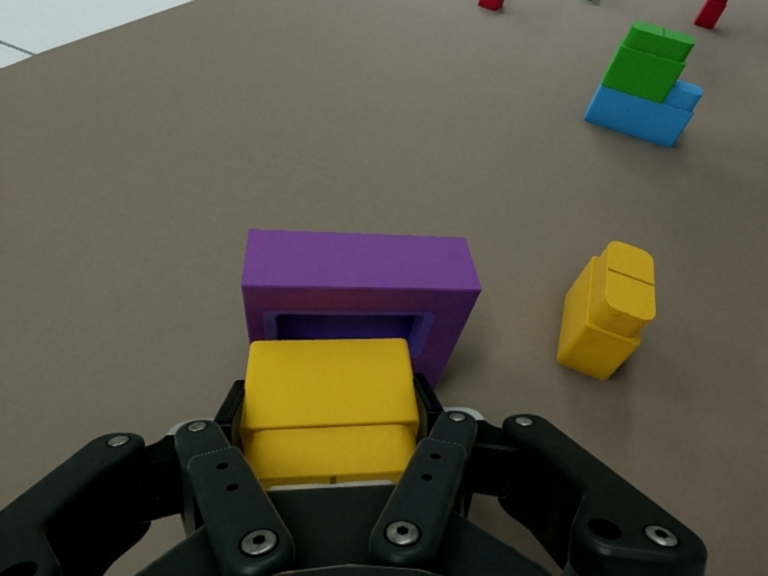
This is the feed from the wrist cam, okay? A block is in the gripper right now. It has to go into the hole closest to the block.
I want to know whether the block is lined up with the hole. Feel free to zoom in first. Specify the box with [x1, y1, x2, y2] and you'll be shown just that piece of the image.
[20, 186, 410, 576]
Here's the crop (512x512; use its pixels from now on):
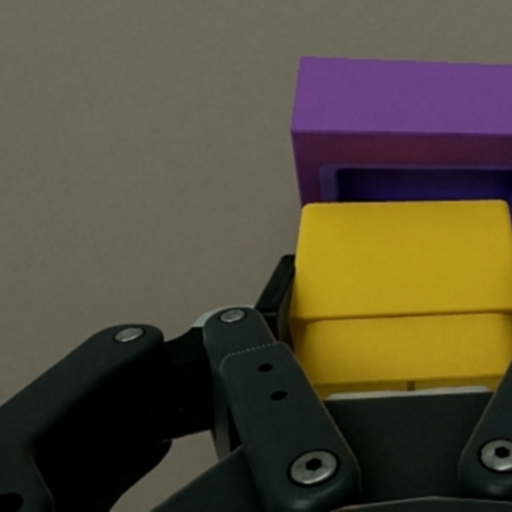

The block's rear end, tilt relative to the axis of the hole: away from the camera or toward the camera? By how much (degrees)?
toward, 9.2 degrees

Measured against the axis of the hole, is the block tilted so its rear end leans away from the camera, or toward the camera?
toward
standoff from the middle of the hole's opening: 14.8 mm

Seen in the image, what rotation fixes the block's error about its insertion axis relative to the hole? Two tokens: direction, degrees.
clockwise 2.4

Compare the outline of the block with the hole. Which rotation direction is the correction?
Clockwise
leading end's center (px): [407, 234]

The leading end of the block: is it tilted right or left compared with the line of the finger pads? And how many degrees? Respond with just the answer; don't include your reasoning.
left, 0.8 degrees
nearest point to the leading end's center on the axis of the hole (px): [433, 235]
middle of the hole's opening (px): [431, 197]
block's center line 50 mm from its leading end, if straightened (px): [411, 398]
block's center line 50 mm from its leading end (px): [410, 385]
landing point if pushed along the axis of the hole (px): [406, 195]
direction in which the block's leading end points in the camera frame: [-0.10, -0.65, 0.76]
